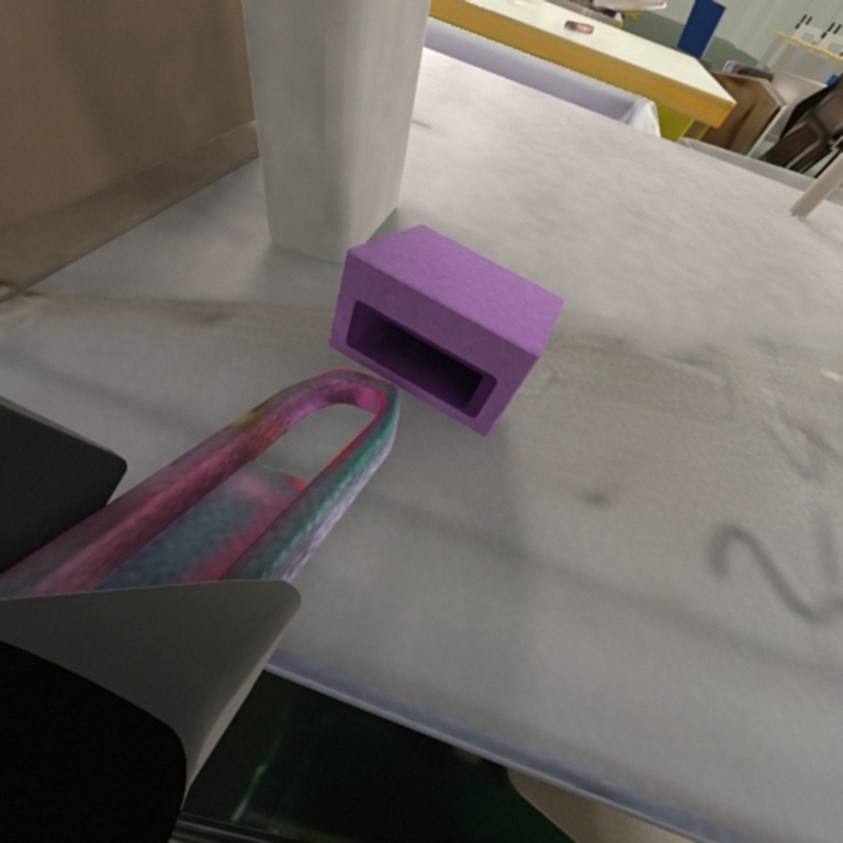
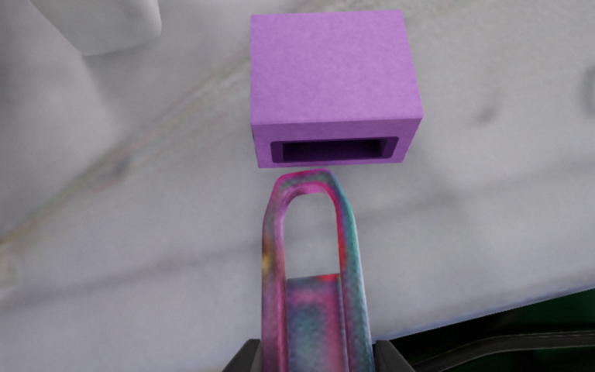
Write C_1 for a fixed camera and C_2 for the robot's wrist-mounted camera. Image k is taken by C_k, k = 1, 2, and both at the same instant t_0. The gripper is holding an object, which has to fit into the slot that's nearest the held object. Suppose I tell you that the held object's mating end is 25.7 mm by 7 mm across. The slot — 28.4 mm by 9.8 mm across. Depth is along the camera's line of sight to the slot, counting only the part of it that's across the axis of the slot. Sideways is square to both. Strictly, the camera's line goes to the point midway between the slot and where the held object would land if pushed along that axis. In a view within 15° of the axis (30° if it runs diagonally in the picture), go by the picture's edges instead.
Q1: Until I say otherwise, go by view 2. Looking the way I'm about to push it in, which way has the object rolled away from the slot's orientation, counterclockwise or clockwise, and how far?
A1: Counterclockwise, 15°.
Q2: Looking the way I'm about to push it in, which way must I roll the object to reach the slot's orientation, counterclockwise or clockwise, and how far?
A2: Clockwise, 15°.
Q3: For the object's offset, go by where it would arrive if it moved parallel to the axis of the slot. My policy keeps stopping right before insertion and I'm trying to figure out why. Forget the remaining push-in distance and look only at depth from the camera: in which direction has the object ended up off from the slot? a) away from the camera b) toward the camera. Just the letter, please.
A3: a
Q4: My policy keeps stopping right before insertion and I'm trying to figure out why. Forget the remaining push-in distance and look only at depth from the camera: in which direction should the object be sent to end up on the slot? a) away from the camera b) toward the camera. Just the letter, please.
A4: b
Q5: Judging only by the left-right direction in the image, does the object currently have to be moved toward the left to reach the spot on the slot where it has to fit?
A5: No
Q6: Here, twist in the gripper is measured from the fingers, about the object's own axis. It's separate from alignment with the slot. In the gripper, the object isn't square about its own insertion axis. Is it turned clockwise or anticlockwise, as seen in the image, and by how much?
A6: anticlockwise, 13°
